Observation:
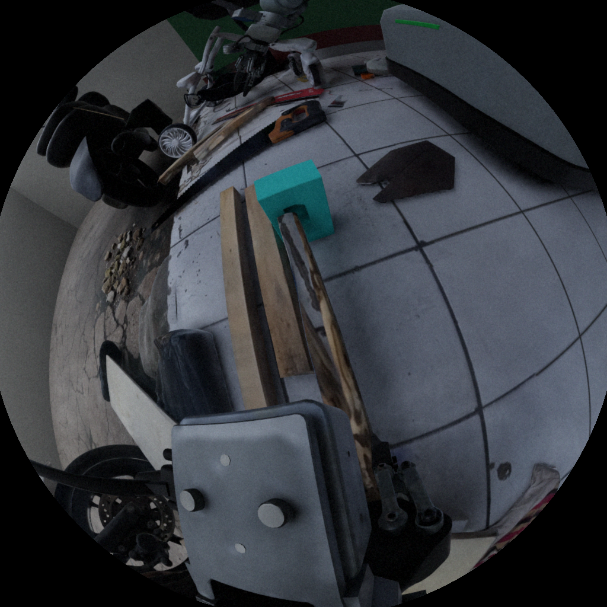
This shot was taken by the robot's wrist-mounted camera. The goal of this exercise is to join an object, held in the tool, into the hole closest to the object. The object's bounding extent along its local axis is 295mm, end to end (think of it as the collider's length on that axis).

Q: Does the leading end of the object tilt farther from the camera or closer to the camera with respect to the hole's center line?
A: closer
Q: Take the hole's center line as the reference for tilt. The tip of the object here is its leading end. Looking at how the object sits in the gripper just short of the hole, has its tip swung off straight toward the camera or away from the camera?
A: Its tip has swung 3° toward the camera.
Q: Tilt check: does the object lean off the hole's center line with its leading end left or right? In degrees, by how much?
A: 0°
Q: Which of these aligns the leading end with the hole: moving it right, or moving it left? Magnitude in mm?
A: right, 9.4 mm
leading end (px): (290, 222)
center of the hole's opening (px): (297, 216)
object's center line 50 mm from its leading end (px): (302, 261)
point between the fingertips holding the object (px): (353, 441)
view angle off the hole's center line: 47°
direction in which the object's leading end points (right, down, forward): [-0.27, -0.91, 0.31]
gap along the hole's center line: 4.9 mm
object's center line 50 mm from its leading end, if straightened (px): (301, 259)
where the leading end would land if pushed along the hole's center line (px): (289, 219)
